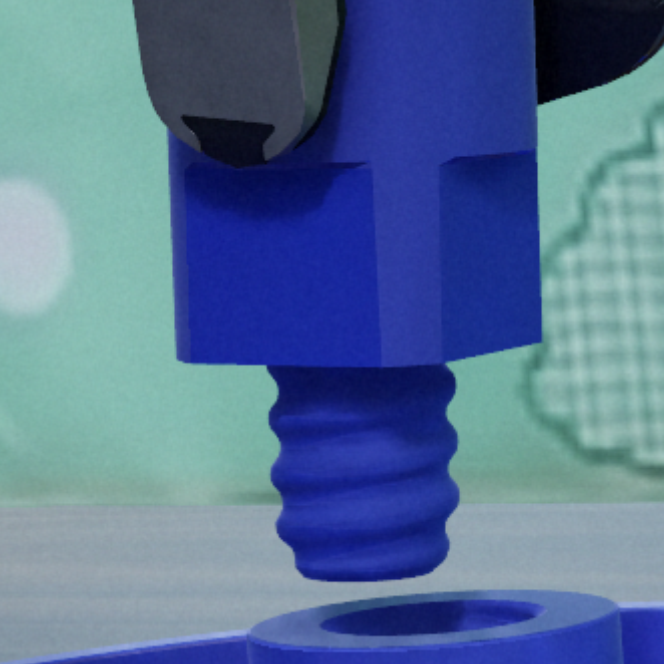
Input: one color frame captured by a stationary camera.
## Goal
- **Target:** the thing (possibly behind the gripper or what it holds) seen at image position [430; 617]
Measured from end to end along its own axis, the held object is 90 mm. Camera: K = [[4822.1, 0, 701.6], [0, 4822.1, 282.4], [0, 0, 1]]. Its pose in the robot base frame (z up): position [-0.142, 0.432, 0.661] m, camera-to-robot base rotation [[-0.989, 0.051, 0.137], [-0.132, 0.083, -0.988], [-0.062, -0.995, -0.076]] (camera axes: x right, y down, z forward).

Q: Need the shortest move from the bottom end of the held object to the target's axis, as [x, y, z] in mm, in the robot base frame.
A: [-7.2, 2.4, 0.0]
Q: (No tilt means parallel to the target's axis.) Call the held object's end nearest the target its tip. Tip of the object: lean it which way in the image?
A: Right
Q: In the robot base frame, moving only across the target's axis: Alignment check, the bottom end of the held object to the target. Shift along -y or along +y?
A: +y
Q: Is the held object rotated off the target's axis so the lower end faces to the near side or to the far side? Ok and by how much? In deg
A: far side, 0.4 degrees
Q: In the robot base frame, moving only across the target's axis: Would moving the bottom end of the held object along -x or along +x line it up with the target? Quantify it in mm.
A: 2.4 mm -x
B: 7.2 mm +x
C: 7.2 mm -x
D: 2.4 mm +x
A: C
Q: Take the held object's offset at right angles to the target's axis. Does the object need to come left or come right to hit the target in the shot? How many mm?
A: Right, 6.6 mm
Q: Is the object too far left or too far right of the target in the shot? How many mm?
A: Left, 6.6 mm
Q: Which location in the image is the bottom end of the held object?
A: (371, 572)
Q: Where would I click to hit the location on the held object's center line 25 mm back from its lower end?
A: (363, 360)
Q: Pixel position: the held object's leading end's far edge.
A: (370, 562)
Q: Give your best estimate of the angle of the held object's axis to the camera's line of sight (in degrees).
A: 82.1 degrees
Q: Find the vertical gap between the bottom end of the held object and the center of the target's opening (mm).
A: 5.2 mm
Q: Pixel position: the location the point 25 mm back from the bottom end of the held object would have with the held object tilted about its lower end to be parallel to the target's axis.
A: (356, 360)
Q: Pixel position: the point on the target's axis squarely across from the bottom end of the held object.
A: (427, 573)
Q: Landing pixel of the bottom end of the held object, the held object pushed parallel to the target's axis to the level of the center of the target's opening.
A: (374, 617)
